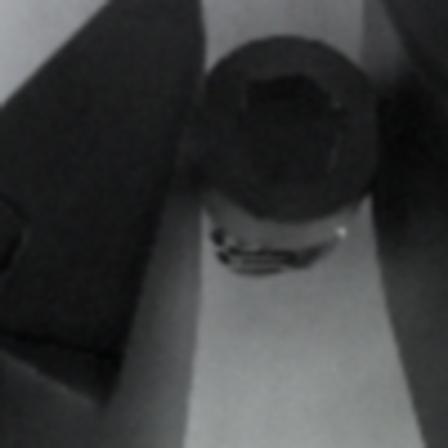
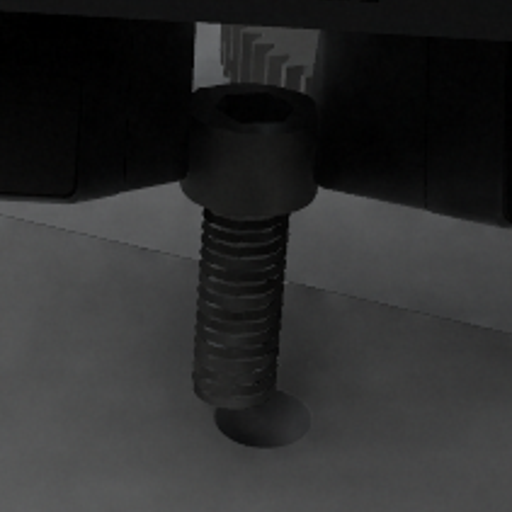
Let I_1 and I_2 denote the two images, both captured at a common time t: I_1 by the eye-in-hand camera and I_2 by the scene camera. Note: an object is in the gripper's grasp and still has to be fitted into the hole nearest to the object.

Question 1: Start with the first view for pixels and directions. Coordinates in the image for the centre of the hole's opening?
[290, 210]
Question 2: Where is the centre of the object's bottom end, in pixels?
[256, 227]
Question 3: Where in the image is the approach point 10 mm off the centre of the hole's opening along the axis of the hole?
[299, 199]
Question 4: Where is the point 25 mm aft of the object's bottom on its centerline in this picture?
[284, 140]
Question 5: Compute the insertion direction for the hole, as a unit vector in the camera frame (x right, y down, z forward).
[0.02, 0.28, 0.96]
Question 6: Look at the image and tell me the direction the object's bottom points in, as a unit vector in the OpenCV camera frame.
[0.00, 0.43, 0.90]
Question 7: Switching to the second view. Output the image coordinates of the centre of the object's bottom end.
[233, 388]
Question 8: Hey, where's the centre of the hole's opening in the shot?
[263, 416]
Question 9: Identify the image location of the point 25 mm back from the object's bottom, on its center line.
[251, 140]
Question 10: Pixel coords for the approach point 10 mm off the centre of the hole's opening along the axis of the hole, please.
[268, 331]
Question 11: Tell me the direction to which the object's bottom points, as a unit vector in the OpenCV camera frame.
[-0.06, 0.89, 0.46]
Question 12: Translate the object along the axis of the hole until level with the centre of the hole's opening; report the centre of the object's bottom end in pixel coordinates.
[231, 426]
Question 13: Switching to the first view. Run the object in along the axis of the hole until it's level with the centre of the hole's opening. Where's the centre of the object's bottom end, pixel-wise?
[253, 231]
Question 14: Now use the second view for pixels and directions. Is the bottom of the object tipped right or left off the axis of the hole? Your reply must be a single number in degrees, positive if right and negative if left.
-1.0
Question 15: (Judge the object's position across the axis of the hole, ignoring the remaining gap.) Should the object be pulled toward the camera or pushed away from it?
pushed
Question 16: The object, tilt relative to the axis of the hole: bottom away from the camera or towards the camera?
Towards
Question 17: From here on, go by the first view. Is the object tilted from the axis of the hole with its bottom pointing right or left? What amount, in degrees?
Left, 1.4°
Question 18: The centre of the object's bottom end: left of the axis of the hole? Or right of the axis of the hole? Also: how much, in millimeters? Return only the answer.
Left, 3.0 mm
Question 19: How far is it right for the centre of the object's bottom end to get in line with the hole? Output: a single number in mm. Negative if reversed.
3.0
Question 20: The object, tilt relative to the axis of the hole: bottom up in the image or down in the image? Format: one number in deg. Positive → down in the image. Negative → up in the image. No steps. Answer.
8.7
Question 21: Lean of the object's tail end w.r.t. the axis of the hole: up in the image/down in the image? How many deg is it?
Up, 8.7°
